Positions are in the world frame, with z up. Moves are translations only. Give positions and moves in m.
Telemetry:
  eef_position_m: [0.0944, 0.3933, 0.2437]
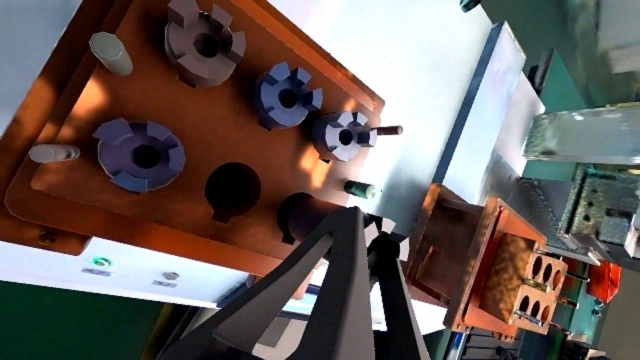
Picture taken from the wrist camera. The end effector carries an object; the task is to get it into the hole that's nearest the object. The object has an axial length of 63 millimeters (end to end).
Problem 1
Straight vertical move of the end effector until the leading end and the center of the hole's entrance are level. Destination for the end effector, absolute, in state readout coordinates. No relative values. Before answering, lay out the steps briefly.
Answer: Now at [0.0944, 0.3933, 0.2437]
Move by [0.0000, 0.0000, -0.0066]
x: 0.0944 + 0.0000 = 0.0944
y: 0.3933 + 0.0000 = 0.3933
z: 0.2437 - 0.0066 = 0.2371
=> [0.0944, 0.3933, 0.2371]

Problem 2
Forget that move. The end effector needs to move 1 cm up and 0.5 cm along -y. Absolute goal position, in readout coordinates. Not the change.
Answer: [0.0944, 0.3883, 0.2537]
